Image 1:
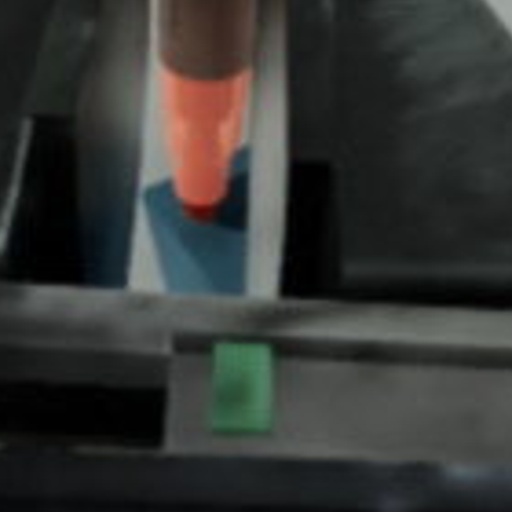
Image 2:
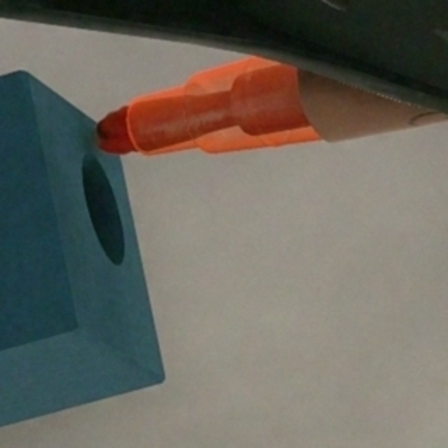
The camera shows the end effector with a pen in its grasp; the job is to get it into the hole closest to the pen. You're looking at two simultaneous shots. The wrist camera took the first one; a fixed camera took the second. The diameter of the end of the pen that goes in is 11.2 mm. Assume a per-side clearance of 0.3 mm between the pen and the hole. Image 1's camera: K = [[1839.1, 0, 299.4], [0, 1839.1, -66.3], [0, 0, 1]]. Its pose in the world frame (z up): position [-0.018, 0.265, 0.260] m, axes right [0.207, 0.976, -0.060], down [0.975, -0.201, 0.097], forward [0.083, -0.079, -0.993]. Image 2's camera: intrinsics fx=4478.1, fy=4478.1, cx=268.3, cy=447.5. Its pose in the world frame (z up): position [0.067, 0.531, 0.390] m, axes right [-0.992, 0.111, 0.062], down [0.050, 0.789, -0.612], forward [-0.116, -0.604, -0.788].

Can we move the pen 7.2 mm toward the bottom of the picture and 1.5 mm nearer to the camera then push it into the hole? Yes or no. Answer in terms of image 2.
No. Tilt the pen's rear end 4° toward the top of the picture and 15° further from the camera, pivoting on its leading end. Then make that move, and slide it straight in.
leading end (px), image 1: (200, 221)
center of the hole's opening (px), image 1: (254, 199)
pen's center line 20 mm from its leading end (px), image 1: (205, 95)
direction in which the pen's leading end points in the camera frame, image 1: [-0.06, 0.80, 0.60]
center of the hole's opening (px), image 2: (103, 209)
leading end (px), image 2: (93, 138)
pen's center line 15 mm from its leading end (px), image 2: (221, 112)
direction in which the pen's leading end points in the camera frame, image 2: [-0.87, 0.15, 0.47]
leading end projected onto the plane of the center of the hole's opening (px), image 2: (87, 140)
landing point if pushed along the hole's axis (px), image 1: (201, 225)
